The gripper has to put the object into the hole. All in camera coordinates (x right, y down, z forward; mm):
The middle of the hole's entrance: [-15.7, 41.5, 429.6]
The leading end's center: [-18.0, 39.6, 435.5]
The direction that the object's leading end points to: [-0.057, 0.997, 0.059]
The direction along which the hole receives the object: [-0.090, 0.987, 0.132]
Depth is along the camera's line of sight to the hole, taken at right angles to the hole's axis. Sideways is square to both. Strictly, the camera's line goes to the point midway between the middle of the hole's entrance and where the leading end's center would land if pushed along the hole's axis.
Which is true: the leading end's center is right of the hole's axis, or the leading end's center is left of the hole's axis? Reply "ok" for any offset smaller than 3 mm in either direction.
ok
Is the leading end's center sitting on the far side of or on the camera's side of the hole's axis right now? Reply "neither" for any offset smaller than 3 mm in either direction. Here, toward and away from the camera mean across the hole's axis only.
Far side
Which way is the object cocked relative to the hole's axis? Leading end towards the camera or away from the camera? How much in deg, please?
Towards, 4 degrees
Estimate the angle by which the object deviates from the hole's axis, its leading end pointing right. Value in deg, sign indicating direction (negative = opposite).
2
